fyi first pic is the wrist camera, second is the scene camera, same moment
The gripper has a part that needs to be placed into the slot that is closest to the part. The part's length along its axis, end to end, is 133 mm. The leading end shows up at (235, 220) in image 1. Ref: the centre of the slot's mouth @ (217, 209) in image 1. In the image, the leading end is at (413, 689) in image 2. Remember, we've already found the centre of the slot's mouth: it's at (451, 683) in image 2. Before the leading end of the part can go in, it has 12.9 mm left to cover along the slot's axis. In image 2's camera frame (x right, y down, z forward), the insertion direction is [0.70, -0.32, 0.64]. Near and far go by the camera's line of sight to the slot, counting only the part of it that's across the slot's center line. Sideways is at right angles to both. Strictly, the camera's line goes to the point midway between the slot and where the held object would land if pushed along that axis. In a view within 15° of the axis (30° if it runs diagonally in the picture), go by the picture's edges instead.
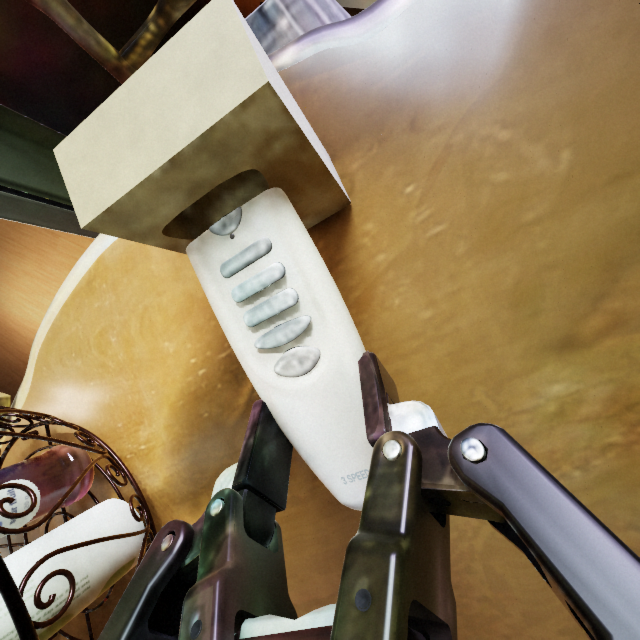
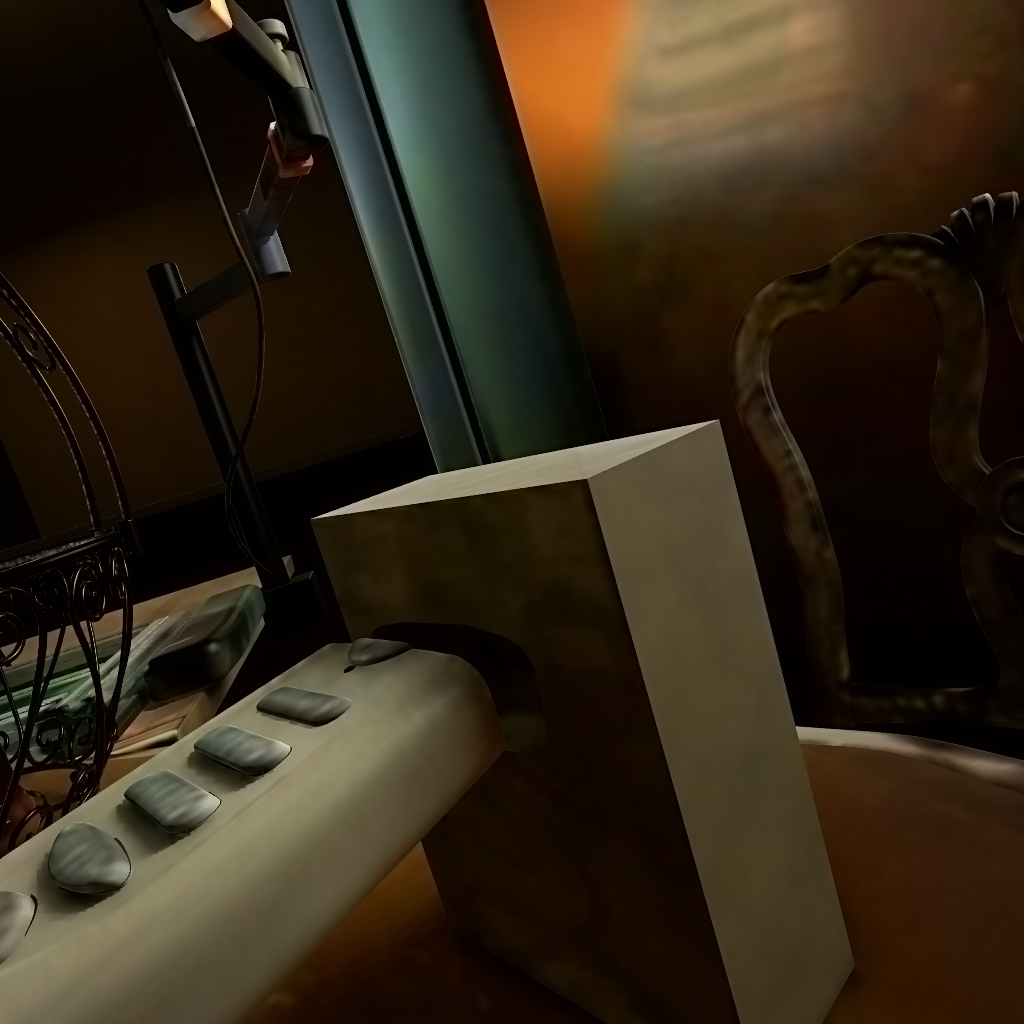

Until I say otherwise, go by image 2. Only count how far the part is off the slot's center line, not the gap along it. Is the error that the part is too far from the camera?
No

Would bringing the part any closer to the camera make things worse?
Yes

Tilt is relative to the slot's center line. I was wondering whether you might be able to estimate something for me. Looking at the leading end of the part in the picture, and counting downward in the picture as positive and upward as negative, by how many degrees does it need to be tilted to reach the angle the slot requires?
+8°

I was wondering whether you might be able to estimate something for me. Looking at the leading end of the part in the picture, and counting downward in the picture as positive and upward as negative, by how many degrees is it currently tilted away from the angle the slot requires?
-8°

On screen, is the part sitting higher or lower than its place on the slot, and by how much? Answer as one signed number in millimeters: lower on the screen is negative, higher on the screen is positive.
+3 mm

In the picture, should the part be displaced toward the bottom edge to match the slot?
Yes
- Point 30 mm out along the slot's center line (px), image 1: (242, 269)
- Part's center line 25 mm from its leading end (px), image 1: (263, 274)
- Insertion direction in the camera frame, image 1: [-0.40, -0.91, 0.12]
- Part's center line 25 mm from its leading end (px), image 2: (293, 788)
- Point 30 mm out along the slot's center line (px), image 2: (316, 766)
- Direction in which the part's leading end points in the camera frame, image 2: [0.64, -0.45, 0.63]
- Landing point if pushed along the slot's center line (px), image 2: (468, 656)
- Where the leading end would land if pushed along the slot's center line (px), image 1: (224, 193)

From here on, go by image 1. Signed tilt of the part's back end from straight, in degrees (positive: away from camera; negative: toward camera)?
+7°

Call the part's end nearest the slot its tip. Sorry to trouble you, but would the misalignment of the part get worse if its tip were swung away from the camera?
No

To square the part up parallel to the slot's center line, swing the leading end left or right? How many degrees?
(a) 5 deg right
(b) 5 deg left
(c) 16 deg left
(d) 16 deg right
a

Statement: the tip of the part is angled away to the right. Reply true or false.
false
